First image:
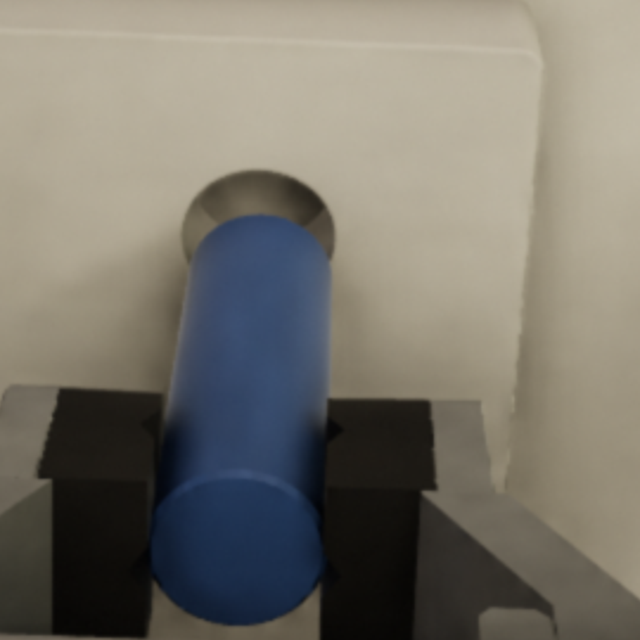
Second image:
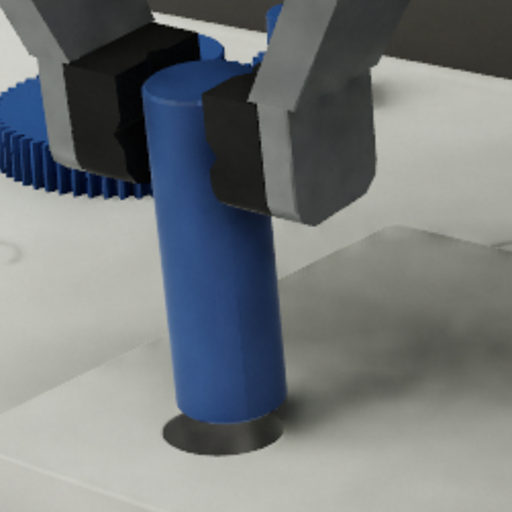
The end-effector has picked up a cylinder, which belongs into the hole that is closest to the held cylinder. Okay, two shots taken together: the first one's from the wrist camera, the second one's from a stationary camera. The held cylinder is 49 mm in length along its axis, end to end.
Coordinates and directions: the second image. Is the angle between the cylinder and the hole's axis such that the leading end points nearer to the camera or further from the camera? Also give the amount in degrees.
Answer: 4° further

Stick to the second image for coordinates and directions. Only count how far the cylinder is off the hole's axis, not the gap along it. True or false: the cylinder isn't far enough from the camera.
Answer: False

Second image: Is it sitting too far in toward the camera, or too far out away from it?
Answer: Too far out away from it

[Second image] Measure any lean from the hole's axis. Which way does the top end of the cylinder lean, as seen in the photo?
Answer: Left

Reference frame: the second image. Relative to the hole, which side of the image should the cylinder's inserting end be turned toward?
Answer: Left
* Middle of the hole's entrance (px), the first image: [258, 238]
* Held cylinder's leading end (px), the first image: [260, 277]
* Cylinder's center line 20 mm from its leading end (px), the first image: [252, 373]
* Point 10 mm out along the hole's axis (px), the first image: [254, 289]
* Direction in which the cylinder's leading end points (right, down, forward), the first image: [0.00, -0.28, 0.96]
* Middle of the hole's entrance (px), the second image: [223, 428]
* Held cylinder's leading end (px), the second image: [231, 398]
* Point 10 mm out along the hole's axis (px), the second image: [220, 364]
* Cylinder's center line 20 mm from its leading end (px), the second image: [218, 273]
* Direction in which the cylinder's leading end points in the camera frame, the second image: [0.11, 0.88, 0.46]
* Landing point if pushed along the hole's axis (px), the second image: [232, 421]
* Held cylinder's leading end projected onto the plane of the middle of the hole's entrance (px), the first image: [261, 259]
